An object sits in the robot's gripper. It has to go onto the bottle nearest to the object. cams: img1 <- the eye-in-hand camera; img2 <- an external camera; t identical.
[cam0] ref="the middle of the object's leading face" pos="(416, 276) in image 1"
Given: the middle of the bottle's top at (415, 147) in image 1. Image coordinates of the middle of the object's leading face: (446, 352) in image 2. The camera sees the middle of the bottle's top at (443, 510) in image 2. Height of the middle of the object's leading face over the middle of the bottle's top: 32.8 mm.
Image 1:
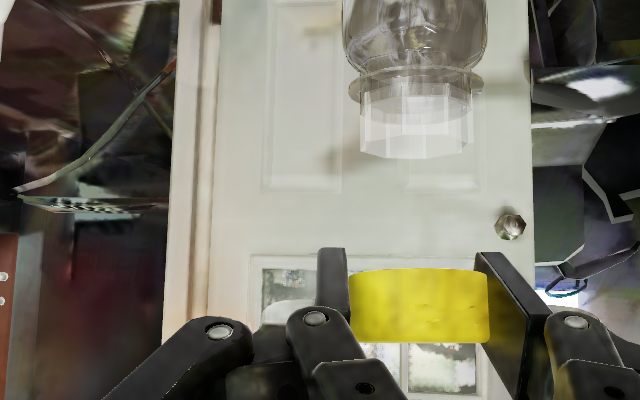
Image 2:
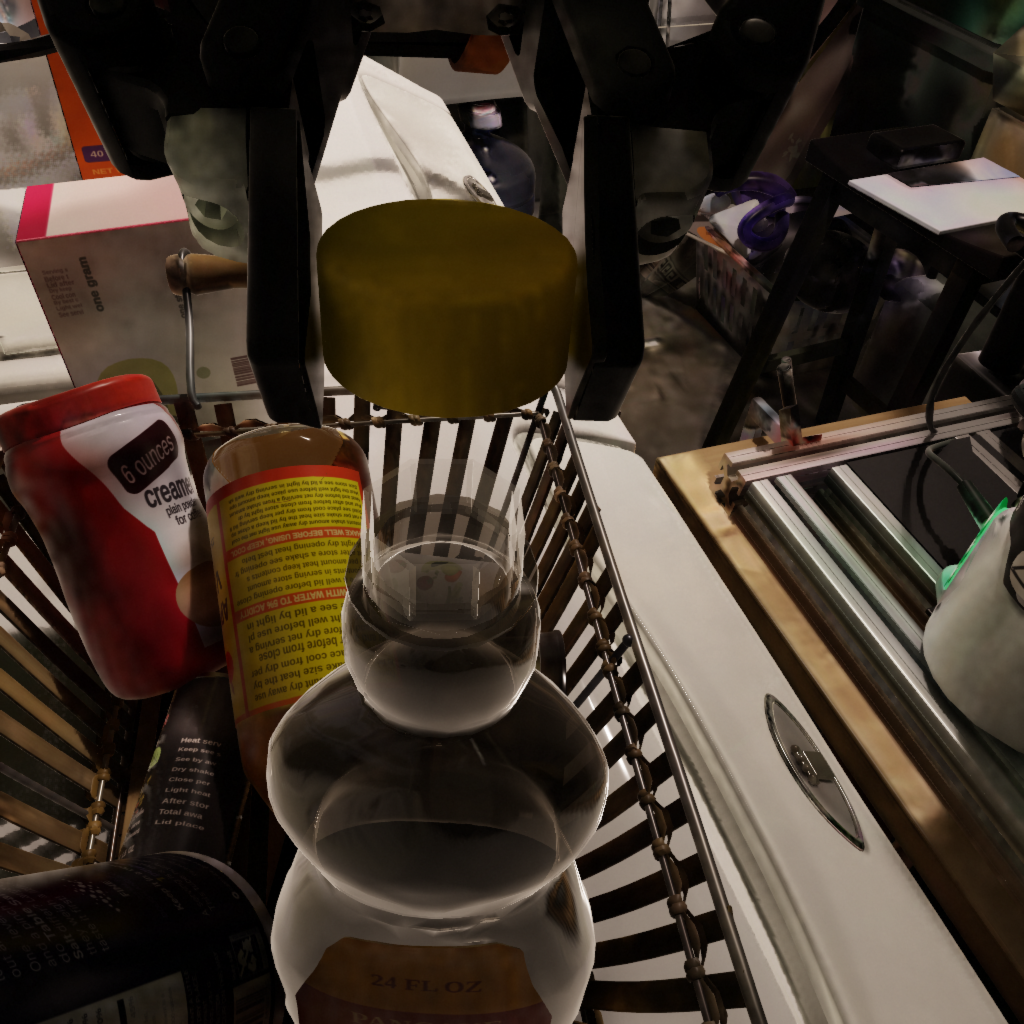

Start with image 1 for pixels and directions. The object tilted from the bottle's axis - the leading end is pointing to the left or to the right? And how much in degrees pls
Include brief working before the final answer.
Leading end at (416, 276)
10 mm back along its center line: (417, 316)
If it were straight, that would be at (416, 316)
The difference has a component of 1.1 px to the right
At about 4.08 px/mm, that's 1.1 / 4.08 = 0.3 mm
Its tail end leans asin(0.3 / 10) = 2° that way, so its leading end points to the left
Answer: left, 2°

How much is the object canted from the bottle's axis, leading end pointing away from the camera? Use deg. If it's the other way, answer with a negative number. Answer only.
5

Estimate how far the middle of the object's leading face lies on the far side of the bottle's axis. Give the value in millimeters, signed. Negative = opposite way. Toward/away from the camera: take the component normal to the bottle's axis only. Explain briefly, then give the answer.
Image 1: leading end at (416, 276), bottle at (415, 147)
Image 2: leading end at (446, 352), bottle at (443, 510)
Let g be the gap along the axis, d the offset away from image 1's camera, and s the offset to the right in image 1
s ≈ 0.1 mm
In image 1 it looks 32.2 mm out along the axis: 0.97 g + 0.23 d = 32.2
In image 2 it looks 22.4 mm out along the axis: 0.72 g - 0.68 d + 0.14 s = 22.4
Solving: g = 32.8 mm, d = 1.8 mm
Answer: 1.8

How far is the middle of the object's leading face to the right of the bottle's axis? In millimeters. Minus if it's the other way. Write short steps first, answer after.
Leading end at (416, 276), bottle at (415, 147)
Gap along the axis ≈ 32.8 mm
Pushed straight on, it lands at (415, 149)
Its miss has a component of 0.3 px to the right
Scale that way ≈ 3.93 px/mm
Offset = 0.3 / 3.93 = 0.1 mm
Answer: 0.1
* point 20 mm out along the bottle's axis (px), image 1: (415, 225)
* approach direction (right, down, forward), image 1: [0.02, -0.99, 0.15]
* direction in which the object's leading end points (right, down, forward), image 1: [0.00, -0.97, 0.23]
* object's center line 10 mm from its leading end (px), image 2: (447, 286)
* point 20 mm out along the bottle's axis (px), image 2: (443, 416)
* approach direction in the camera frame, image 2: [-0.06, 0.72, 0.70]
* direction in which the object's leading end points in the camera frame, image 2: [-0.06, 0.77, 0.63]
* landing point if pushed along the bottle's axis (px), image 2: (445, 516)

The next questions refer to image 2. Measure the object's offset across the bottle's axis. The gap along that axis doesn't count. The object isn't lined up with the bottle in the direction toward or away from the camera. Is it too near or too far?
Too near

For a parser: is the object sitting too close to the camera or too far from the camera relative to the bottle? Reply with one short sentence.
It is too close to the camera.
